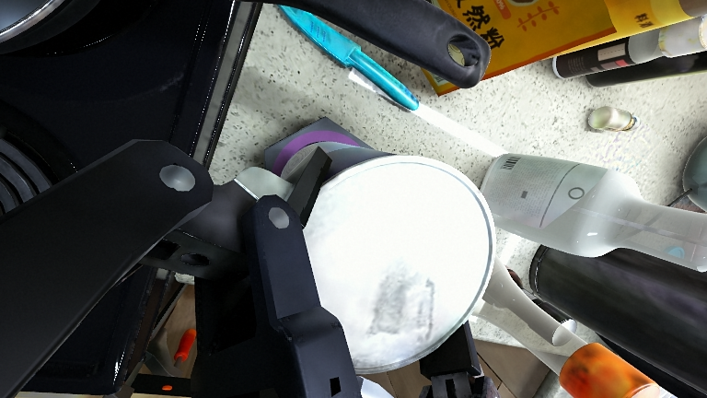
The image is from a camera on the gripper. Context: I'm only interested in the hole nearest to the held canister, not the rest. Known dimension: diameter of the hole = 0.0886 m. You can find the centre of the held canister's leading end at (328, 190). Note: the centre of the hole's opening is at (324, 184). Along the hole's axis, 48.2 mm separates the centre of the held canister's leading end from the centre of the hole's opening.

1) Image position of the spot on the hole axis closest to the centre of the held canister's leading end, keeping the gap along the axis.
(332, 195)
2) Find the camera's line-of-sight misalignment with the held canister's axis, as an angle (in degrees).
16°
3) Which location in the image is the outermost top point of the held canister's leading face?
(327, 141)
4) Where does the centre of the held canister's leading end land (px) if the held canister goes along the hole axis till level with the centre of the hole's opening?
(321, 180)
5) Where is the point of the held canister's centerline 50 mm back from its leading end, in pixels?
(341, 206)
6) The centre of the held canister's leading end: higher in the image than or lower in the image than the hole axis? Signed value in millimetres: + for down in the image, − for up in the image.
-3.9
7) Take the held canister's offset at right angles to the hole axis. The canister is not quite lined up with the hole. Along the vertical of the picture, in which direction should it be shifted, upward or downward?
Downward
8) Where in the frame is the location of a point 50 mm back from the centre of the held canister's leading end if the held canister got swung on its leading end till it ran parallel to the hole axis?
(340, 207)
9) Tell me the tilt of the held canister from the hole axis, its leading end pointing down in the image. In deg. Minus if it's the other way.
0
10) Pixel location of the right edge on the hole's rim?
(364, 182)
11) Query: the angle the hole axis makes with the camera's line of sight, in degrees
14°
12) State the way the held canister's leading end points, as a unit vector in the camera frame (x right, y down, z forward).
[-0.26, -0.25, 0.93]
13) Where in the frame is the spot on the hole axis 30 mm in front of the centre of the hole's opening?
(329, 190)
